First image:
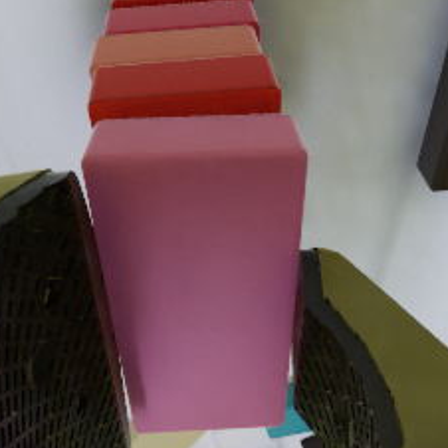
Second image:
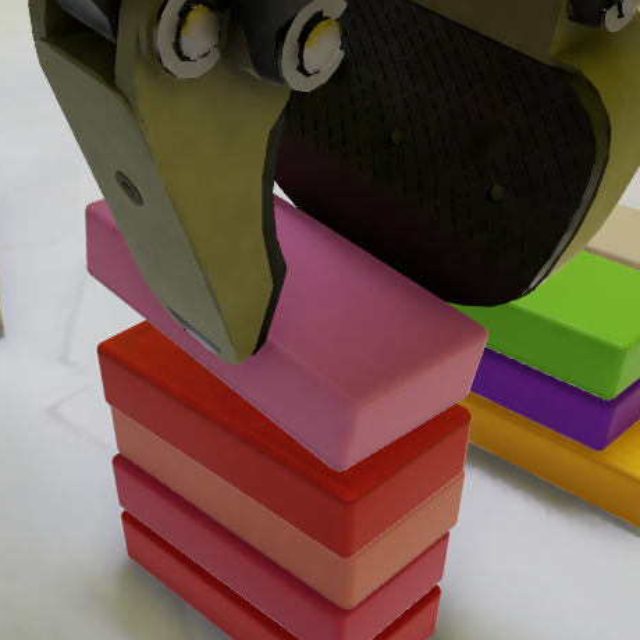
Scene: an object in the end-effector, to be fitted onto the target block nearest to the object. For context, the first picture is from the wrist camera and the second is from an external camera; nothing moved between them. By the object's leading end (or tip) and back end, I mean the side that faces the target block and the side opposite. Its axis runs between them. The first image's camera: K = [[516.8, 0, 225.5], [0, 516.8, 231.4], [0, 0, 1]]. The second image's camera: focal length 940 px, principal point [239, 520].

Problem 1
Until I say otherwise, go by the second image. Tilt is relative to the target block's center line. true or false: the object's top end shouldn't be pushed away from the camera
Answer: false
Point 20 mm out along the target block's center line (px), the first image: [206, 326]
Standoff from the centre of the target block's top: 8 mm
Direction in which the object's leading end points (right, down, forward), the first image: [-0.05, -0.59, 0.81]
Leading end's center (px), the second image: [268, 332]
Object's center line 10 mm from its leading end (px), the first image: [203, 311]
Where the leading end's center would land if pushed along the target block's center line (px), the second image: [269, 373]
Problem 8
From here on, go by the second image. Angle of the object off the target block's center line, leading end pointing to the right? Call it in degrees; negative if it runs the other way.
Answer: -8
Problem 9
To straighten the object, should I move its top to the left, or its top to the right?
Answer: Top to the left
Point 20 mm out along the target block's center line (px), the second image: [270, 262]
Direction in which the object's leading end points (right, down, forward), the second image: [-0.09, 0.68, 0.73]
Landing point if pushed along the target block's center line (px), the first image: [200, 240]
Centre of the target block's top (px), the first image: [199, 238]
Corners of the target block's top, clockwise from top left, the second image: [90, 343], [216, 280], [479, 409], [349, 503]
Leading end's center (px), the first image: [202, 271]
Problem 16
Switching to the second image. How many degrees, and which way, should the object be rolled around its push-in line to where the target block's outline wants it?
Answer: 2° counterclockwise.
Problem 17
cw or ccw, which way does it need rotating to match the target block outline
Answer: ccw
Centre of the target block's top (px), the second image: [272, 374]
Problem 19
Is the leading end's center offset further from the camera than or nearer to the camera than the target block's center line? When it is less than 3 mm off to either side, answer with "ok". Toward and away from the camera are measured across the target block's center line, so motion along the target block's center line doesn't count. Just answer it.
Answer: ok
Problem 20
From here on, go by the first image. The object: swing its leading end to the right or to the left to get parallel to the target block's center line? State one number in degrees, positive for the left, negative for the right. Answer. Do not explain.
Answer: 3
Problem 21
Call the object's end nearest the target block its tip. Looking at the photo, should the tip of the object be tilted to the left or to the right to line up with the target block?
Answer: To the left.
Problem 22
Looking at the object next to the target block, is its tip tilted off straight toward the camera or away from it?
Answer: Its tip is tilted off away from the camera.
